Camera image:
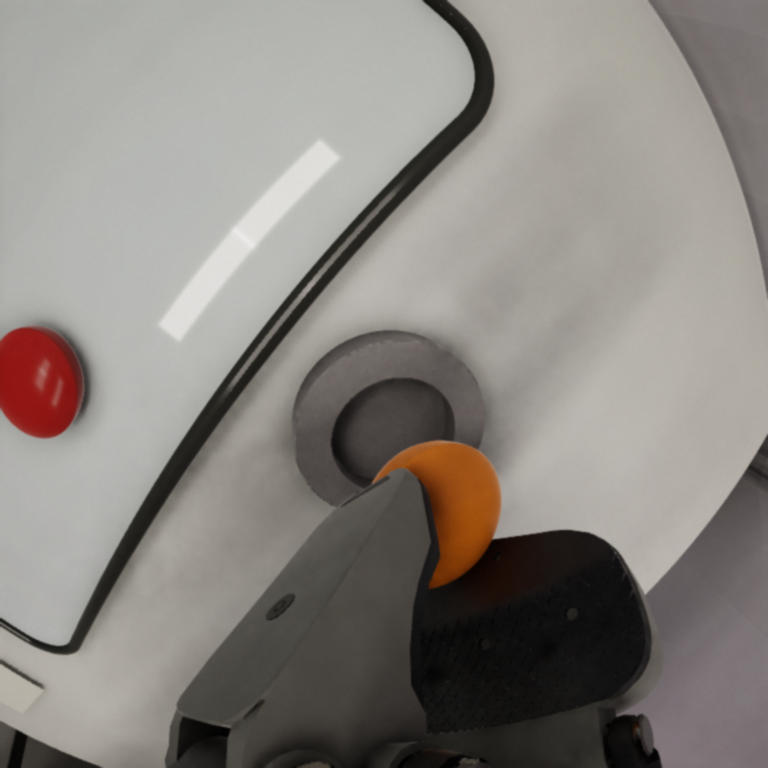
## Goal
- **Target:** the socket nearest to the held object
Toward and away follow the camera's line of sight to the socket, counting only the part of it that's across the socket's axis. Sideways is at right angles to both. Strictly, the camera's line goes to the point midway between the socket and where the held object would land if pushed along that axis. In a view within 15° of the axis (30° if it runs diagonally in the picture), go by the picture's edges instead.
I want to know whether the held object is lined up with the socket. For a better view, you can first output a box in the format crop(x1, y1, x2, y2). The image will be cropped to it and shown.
crop(240, 310, 580, 650)
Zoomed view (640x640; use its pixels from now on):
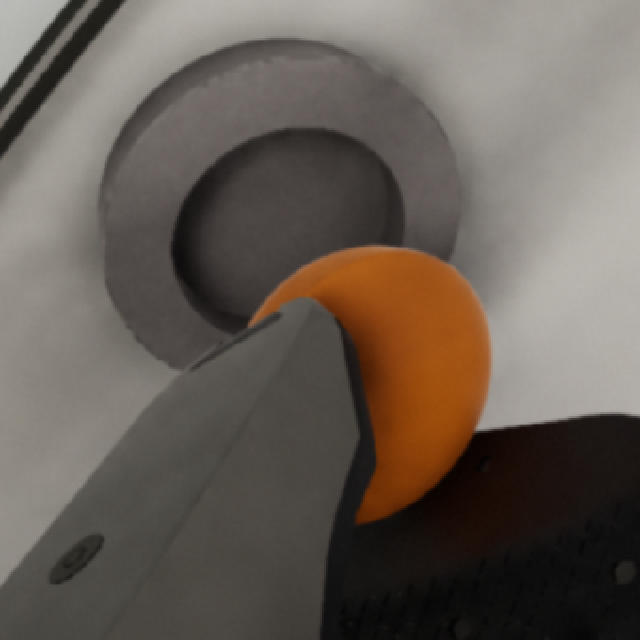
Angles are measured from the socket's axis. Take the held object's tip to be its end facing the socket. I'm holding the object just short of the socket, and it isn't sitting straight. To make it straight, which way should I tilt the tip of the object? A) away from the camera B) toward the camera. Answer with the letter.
B
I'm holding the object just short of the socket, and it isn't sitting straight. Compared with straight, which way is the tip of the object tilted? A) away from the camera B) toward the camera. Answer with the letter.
A
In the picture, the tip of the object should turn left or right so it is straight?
right
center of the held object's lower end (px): (348, 376)
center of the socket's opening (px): (293, 242)
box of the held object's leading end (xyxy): [224, 244, 451, 496]
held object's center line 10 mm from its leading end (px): (404, 408)
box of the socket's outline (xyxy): [172, 127, 404, 342]
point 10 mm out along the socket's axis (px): (314, 278)
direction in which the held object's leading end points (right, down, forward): [-0.46, -0.05, 0.89]
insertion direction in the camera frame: [-0.25, -0.34, 0.91]
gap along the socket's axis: 28 mm
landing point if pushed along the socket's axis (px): (280, 253)
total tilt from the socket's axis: 21°
